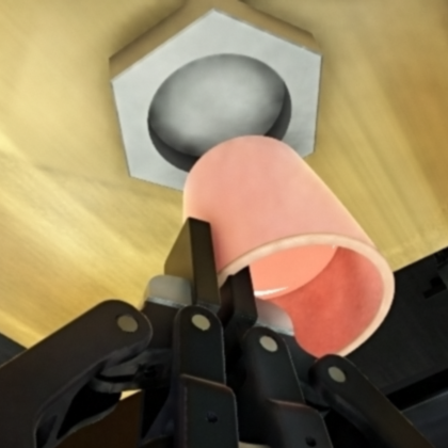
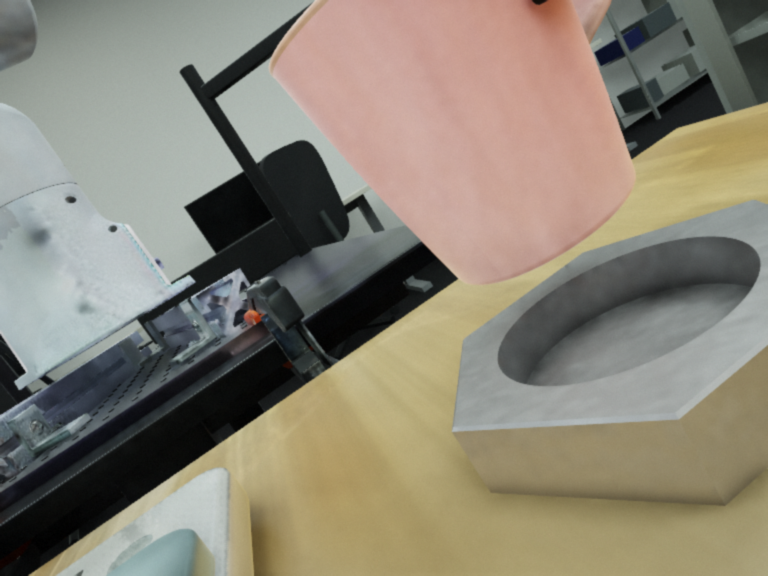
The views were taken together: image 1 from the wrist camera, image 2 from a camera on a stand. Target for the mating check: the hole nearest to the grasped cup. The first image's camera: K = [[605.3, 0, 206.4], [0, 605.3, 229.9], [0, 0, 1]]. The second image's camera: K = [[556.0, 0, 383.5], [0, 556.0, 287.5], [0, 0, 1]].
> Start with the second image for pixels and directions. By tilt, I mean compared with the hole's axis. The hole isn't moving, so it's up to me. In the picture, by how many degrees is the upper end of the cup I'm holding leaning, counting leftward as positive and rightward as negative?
3°

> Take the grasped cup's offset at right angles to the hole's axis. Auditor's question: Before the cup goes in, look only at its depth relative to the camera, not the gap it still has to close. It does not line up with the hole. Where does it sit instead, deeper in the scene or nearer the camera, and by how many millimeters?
Deeper in the scene, 19.8 mm

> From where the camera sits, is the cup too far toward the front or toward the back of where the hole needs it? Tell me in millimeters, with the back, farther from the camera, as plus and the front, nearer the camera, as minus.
+19.8 mm

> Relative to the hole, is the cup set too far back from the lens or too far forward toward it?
Too far back from the lens, 19.8 mm.

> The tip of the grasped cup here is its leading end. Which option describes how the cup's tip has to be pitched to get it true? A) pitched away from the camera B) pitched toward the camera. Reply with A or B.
B

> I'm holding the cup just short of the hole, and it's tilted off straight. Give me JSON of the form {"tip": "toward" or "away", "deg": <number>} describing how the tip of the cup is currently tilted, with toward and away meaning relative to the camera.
{"tip": "away", "deg": 4}

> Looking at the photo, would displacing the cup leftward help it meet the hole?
No

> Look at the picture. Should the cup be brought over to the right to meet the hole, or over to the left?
right
